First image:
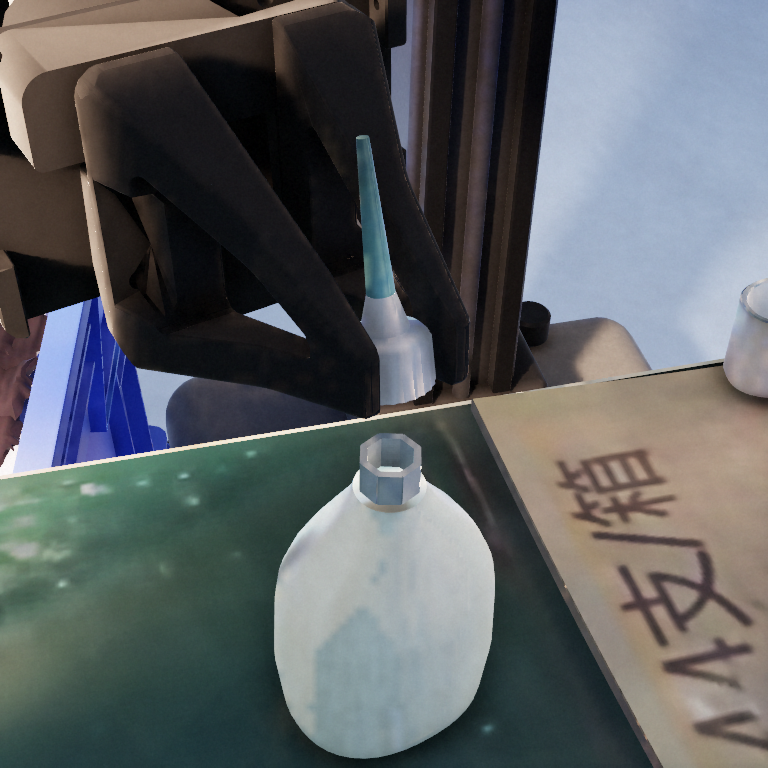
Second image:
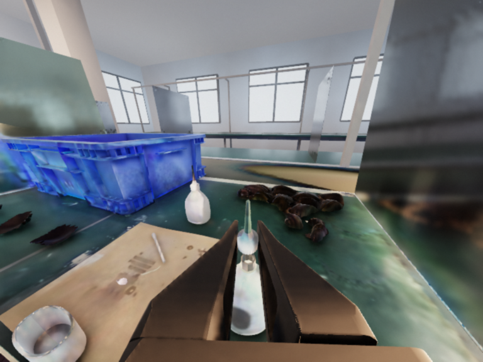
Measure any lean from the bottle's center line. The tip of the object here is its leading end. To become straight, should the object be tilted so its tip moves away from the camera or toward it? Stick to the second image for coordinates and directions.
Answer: It should be tilted so its tip moves toward the camera.
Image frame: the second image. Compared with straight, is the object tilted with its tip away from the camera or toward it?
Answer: It's tilted with its tip away from the camera.
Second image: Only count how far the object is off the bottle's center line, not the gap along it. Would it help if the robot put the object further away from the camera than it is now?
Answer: Yes
